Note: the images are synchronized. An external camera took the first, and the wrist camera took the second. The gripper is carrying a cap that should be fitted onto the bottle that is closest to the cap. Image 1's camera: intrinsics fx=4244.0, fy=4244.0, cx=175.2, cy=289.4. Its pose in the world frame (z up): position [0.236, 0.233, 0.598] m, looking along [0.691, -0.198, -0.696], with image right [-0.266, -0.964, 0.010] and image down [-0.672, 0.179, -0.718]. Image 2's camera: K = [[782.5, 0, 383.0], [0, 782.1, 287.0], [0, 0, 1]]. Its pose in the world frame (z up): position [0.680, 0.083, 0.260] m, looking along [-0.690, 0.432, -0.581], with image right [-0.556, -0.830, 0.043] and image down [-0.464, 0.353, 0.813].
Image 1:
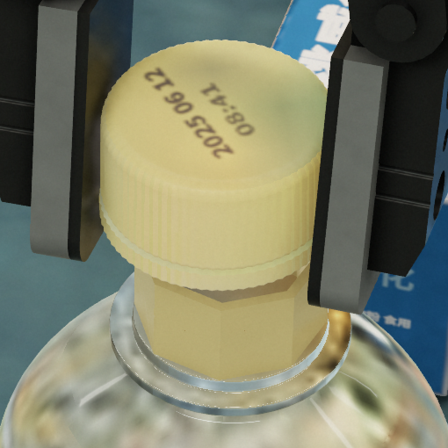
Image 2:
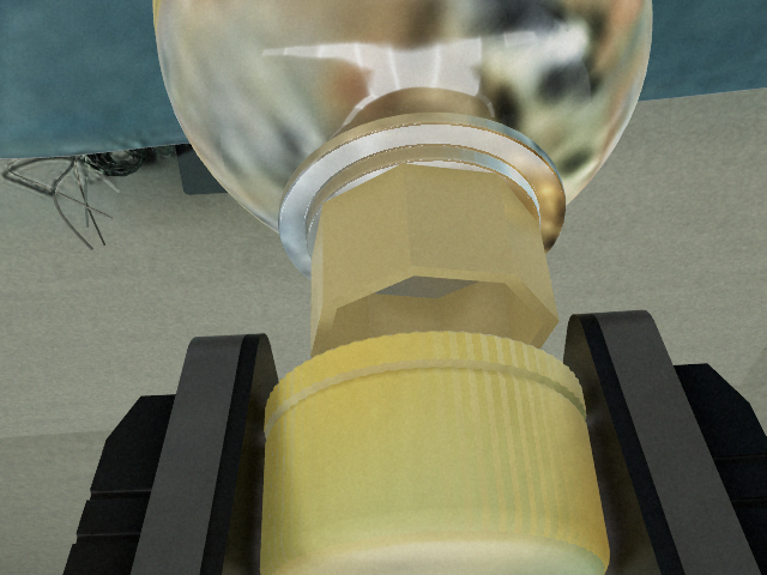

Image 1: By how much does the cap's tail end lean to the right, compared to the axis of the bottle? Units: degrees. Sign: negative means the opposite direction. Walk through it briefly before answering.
Leading end at (218, 209)
10 mm back along its center line: (219, 151)
If it were straight, that would be at (220, 151)
The difference has a component of 1.0 px to the left
At about 7.86 px/mm, that's 1.0 / 7.86 = 0.1 mm
Its tail end leans asin(0.1 / 10) = 1° that way, so its leading end points to the right
So: -1
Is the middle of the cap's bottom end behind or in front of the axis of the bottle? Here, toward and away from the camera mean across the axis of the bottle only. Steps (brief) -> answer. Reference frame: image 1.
Image 1: leading end at (218, 209), bottle at (232, 242)
Image 2: leading end at (423, 413), bottle at (432, 339)
Let g be the gap along the axis, d the offset away from image 1's camera, and s the offset to the right in image 1
s ≈ -1.9 mm
In image 1 it looks 4.3 mm out along the axis: 0.73 g + 0.69 d = 4.3
In image 2 it looks 7.1 mm out along the axis: 0.85 g - 0.51 d - 0.1 s = 7.1
Solving: g = 7.3 mm, d = -1.4 mm
So: In front
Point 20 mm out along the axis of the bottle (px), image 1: (235, 128)
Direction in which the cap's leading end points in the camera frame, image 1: [0.00, 0.72, 0.69]
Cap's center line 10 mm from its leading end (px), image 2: (430, 512)
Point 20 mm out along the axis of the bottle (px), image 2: (450, 535)
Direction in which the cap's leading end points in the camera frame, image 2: [-0.03, -0.81, 0.58]
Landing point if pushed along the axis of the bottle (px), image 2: (418, 349)
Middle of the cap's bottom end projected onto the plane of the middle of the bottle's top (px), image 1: (217, 249)
